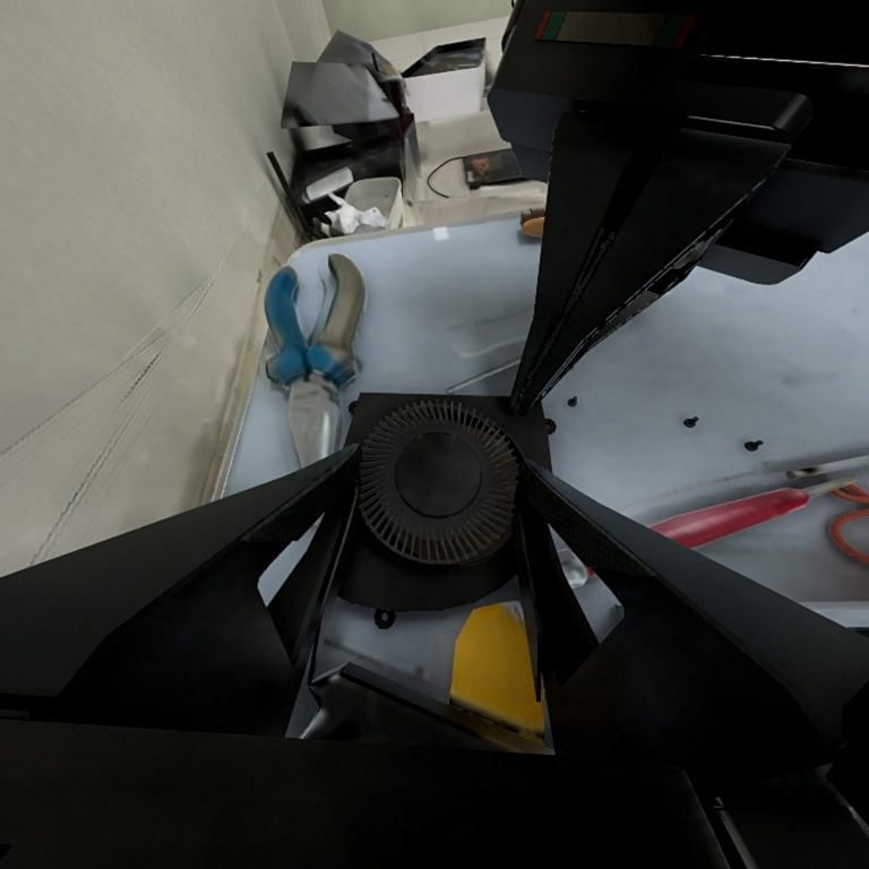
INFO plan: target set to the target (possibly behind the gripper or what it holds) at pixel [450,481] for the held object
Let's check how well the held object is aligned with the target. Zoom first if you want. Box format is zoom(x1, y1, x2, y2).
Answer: zoom(300, 340, 630, 670)
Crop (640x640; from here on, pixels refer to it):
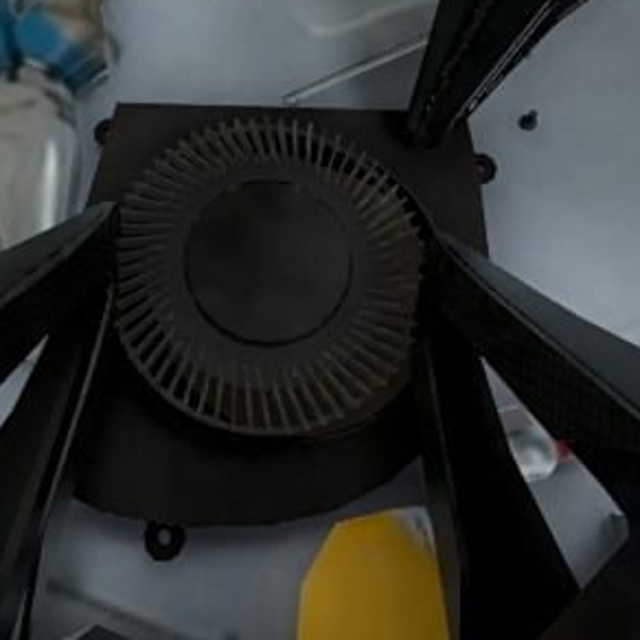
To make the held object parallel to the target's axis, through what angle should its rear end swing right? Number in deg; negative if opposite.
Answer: -8
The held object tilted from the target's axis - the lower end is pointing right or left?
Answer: Left
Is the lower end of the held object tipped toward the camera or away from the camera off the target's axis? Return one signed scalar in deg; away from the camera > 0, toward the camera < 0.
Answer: 4
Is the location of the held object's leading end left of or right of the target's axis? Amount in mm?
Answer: Left, 4.1 mm
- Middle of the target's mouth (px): (291, 274)
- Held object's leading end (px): (266, 264)
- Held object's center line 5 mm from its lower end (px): (268, 257)
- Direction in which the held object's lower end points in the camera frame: [-0.05, 0.38, 0.92]
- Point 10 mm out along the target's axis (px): (288, 260)
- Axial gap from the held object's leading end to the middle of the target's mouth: 8.1 mm
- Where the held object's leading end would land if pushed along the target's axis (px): (271, 275)
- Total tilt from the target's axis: 9 degrees
